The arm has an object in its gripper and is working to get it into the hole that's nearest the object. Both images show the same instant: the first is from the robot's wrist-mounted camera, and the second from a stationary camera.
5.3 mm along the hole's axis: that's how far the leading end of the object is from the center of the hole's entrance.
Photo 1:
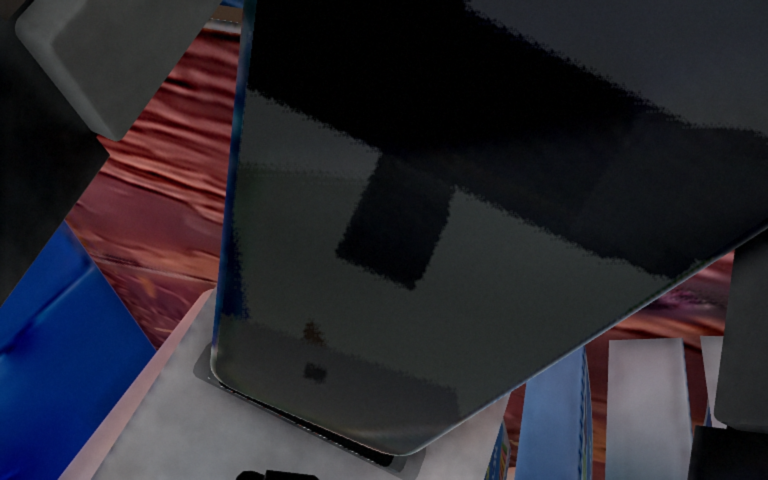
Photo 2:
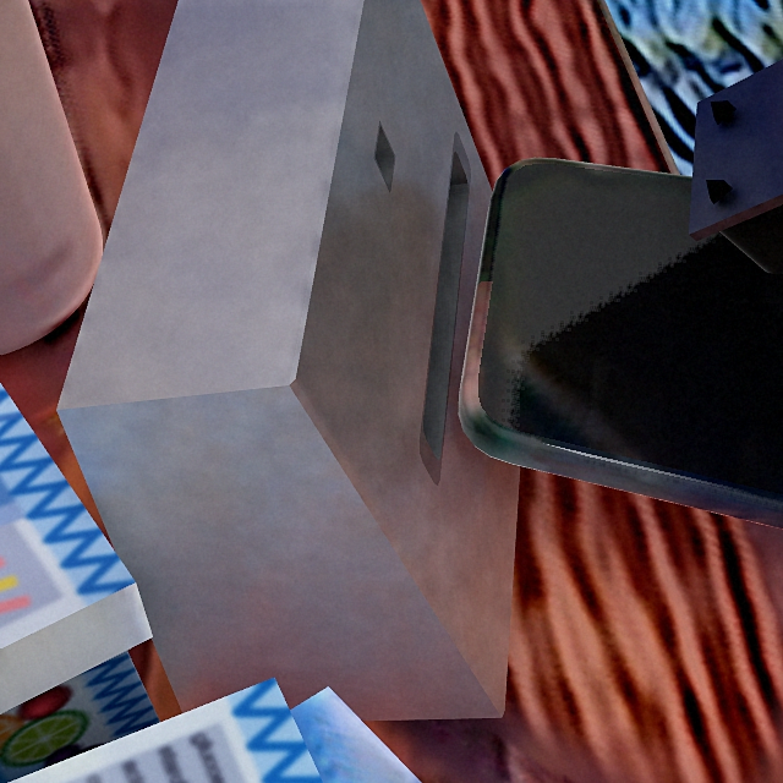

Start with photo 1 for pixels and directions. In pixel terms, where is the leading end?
(311, 410)
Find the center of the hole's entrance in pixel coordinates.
(310, 410)
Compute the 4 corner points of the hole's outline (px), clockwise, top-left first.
(223, 346), (414, 441), (400, 475), (204, 378)
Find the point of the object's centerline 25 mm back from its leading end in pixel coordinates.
(334, 373)
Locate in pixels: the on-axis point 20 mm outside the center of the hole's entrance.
(312, 408)
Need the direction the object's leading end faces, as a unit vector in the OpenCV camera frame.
[-0.36, 0.64, 0.68]
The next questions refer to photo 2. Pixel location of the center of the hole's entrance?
(447, 296)
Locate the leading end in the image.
(475, 293)
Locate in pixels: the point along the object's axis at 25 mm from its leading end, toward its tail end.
(608, 316)
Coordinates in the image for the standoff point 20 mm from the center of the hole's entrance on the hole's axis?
(553, 283)
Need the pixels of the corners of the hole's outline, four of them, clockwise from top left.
(454, 146), (469, 183), (440, 465), (422, 431)
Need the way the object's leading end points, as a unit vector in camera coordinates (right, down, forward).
[-0.98, -0.17, 0.01]
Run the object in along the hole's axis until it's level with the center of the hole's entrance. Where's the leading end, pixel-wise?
(447, 296)
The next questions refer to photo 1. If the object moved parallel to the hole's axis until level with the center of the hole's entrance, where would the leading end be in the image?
(310, 410)
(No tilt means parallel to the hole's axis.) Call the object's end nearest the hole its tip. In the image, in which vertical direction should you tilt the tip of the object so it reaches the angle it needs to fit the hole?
Up
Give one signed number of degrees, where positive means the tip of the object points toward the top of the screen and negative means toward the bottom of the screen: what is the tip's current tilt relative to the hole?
-20
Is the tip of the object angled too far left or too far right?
Too far left
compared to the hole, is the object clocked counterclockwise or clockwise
counterclockwise
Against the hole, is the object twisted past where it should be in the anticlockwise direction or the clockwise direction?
anticlockwise
